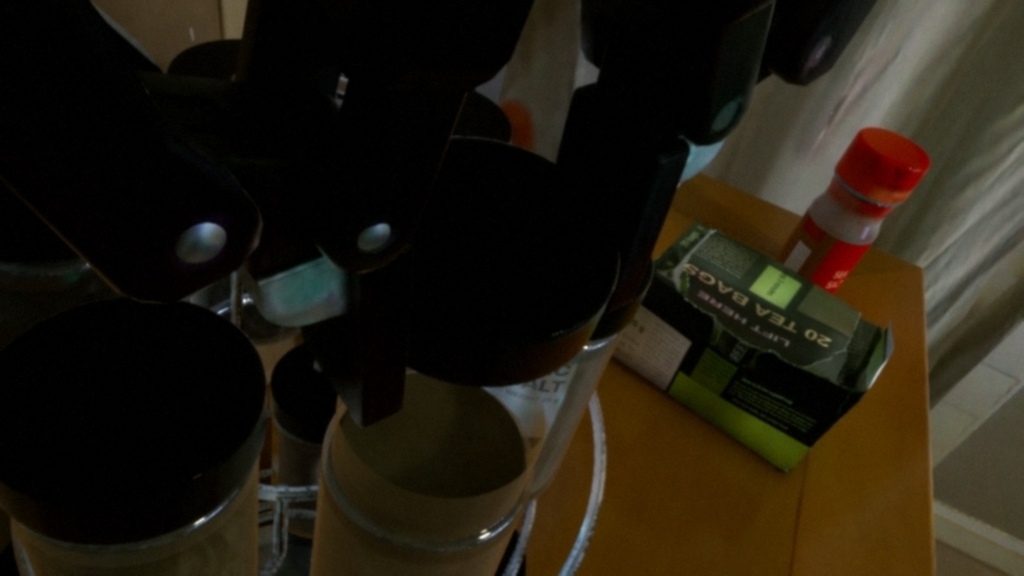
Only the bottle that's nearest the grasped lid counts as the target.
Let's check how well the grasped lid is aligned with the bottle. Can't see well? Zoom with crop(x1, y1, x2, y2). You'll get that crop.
crop(230, 16, 790, 576)
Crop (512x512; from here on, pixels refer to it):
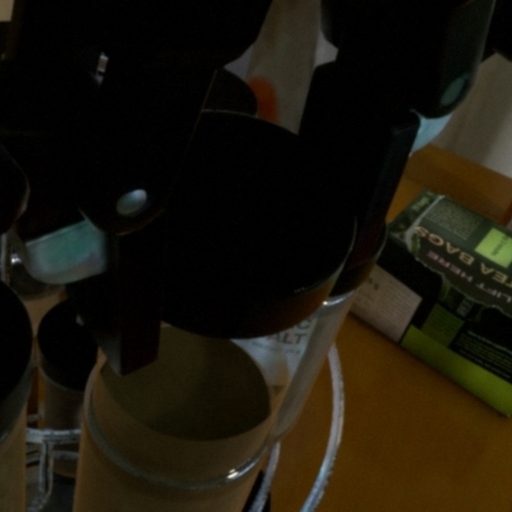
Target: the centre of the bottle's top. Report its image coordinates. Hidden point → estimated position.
(186, 390)
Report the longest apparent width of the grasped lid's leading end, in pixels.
241 px
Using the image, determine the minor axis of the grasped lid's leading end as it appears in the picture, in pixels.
182 px
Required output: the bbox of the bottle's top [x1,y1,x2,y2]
[99, 324, 269, 468]
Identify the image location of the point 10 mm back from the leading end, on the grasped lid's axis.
(232, 201)
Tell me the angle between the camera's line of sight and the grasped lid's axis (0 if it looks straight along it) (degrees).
41°
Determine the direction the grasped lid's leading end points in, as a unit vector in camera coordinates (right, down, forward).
[-0.21, 0.62, 0.76]
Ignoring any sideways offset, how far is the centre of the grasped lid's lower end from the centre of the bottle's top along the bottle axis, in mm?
38.5 mm
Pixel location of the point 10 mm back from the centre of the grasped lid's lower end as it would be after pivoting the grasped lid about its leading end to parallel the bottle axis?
(233, 196)
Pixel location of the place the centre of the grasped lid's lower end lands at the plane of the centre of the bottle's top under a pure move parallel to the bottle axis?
(190, 361)
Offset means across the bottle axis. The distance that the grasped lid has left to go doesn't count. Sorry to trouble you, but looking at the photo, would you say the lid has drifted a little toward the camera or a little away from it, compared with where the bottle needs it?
away
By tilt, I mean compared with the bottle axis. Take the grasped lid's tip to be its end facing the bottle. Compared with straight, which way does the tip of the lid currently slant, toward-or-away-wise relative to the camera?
Away from the camera
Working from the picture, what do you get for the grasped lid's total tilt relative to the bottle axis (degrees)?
8°
